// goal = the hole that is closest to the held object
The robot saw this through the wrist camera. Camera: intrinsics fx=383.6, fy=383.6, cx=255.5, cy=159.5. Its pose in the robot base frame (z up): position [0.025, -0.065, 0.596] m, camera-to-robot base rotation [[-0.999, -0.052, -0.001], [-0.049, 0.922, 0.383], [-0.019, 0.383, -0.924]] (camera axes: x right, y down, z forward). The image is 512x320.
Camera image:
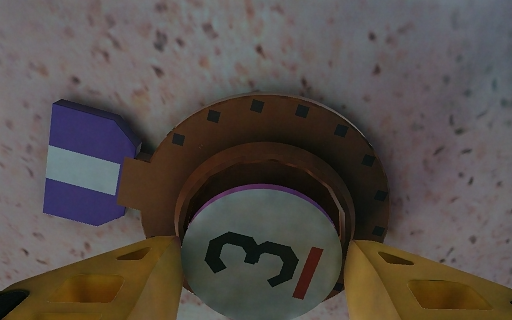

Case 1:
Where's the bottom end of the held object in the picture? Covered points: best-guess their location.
(261, 253)
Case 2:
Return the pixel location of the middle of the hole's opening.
(264, 233)
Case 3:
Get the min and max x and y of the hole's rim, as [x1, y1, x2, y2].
[185, 161, 343, 295]
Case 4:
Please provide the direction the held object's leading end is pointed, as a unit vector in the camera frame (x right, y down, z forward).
[0.02, -0.37, 0.93]
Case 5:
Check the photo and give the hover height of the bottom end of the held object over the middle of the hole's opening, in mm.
6.0 mm
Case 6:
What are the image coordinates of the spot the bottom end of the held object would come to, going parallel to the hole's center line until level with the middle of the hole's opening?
(261, 240)
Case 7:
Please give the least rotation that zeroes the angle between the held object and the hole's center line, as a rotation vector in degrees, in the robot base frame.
[-1, 0, 0]
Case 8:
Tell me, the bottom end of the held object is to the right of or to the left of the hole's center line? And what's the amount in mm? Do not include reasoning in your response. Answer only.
left, 0.8 mm
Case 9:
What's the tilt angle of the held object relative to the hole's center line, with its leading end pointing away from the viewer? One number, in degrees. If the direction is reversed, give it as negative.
1
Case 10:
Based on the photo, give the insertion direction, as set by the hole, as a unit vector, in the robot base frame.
[0.00, 0.00, -1.00]
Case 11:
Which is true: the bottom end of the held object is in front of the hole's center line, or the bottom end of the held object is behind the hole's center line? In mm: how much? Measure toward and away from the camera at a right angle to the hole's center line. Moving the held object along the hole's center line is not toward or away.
behind, 2.1 mm
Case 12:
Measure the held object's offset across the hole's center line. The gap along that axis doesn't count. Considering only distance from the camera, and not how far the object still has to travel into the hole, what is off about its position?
It is too far from the camera
